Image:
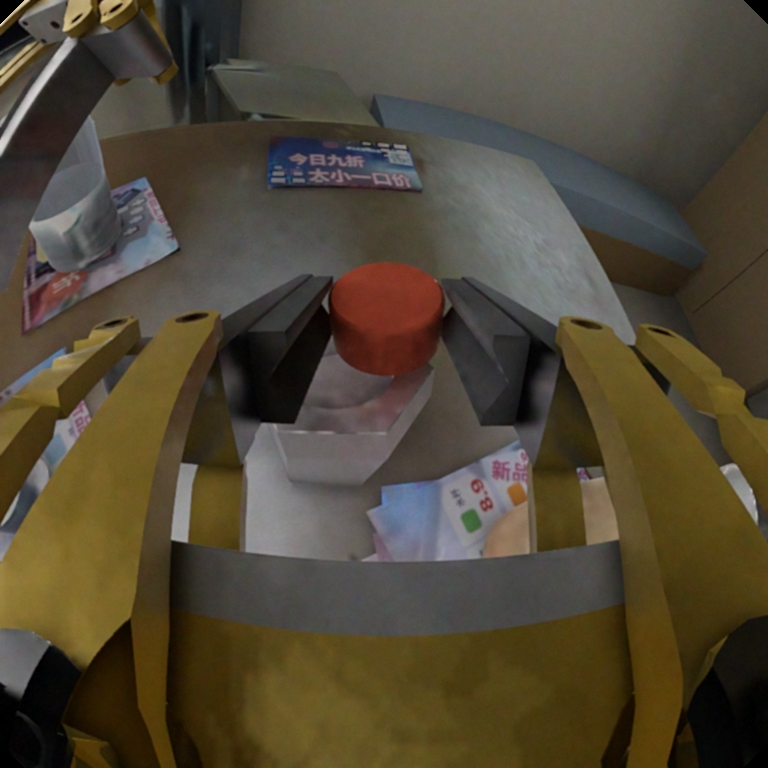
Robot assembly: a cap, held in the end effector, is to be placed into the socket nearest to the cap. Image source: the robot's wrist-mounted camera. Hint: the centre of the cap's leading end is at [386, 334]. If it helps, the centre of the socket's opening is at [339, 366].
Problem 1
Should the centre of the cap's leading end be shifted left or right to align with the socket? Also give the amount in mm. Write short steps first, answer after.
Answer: Leading end at [386, 334], socket at [339, 366]
Gap along the axis ≈ 12.0 mm
Pushed straight in, it lands at [386, 358]
Its miss has a component of 47.7 px right
Scale that way ≈ 2.55 px/mm
Offset = 47.7 / 2.55 = 18.7 mm
Final answer: 18.7 mm left
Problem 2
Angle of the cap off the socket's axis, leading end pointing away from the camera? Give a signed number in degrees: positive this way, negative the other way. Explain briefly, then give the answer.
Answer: Leading end at [386, 334]
20 mm back along its center line: [386, 292]
If it were straight, that would be at [386, 288]
The difference has a component of 3.7 px closer to the camera
At about 1.51 px/mm, that's 3.7 / 1.51 = 2.5 mm
Its back end leans asin(2.5 / 20) = 7° that way, so its leading end points farther from the camera
Final answer: 7
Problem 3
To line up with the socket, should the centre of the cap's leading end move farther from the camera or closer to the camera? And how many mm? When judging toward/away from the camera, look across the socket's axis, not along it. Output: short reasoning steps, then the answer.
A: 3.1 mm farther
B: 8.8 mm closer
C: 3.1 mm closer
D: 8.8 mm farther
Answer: Leading end at [386, 334], socket at [339, 366]
Gap along the axis ≈ 12.0 mm
Pushed straight in, it lands at [386, 358]
Its miss has a component of 5.3 px farther from the camera
Scale that way ≈ 1.7 px/mm
Offset = 5.3 / 1.7 = 3.1 mm
Final answer: C
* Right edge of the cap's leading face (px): [439, 331]
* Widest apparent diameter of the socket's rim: 111 px
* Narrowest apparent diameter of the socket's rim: 75 px
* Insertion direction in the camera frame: [0.00, 0.70, 0.71]
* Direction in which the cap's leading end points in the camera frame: [0.00, 0.61, 0.79]
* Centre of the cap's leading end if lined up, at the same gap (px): [336, 342]
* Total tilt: 7°
